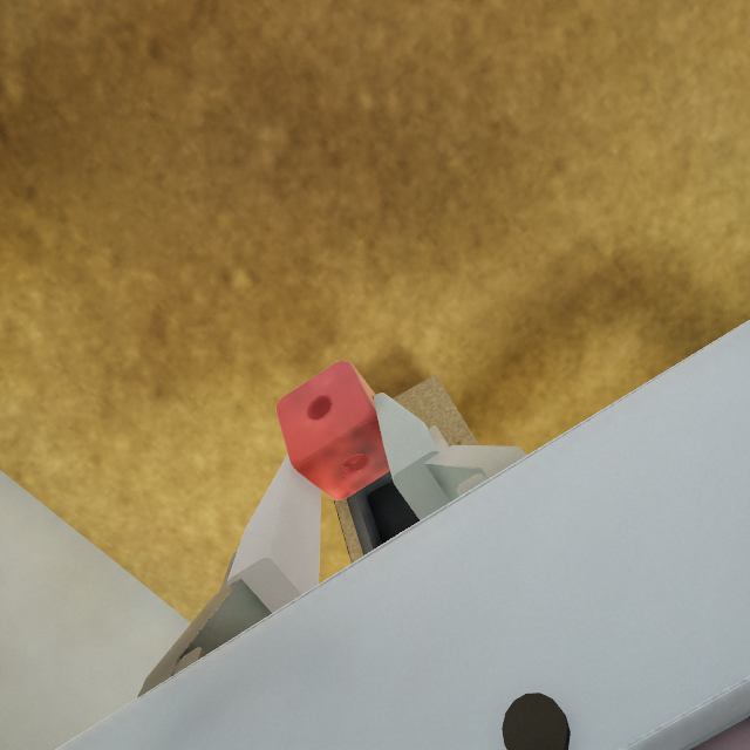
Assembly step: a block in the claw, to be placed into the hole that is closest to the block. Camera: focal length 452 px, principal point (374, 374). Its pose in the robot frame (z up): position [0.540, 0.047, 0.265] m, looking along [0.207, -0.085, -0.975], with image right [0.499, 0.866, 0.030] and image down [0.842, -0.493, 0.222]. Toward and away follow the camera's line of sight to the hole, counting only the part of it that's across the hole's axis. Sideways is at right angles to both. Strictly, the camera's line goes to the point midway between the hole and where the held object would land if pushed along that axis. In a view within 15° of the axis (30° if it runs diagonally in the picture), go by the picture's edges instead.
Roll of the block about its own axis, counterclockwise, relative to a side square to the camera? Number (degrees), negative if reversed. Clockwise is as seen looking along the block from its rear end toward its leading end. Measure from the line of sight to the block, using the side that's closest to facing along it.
-16.3

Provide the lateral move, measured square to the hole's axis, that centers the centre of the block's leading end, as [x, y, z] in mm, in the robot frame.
[7.0, 3.8, 10.8]

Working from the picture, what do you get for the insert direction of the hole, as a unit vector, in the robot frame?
[0.84, 0.00, -0.55]

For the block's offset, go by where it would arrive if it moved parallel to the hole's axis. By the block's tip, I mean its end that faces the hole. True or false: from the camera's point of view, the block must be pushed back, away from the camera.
False

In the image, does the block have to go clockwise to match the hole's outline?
Yes.

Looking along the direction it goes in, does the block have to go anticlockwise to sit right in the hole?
No

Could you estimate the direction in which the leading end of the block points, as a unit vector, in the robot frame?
[0.84, 0.02, -0.55]

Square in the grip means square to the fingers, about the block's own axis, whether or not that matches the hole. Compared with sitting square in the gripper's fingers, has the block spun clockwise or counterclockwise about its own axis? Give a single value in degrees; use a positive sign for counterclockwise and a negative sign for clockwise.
-0.1

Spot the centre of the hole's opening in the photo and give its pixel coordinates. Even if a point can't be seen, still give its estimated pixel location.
(401, 496)

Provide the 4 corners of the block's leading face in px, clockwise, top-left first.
(317, 442), (381, 401), (412, 459), (339, 505)

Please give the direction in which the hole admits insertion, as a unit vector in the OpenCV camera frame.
[0.40, 0.58, 0.71]

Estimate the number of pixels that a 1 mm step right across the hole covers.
2.5

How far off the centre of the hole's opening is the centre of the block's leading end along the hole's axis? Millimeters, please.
23 mm

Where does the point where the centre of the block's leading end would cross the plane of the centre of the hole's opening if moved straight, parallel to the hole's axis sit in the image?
(383, 475)

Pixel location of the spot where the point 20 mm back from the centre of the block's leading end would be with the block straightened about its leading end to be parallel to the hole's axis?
(338, 425)

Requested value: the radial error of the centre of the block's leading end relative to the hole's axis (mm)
13
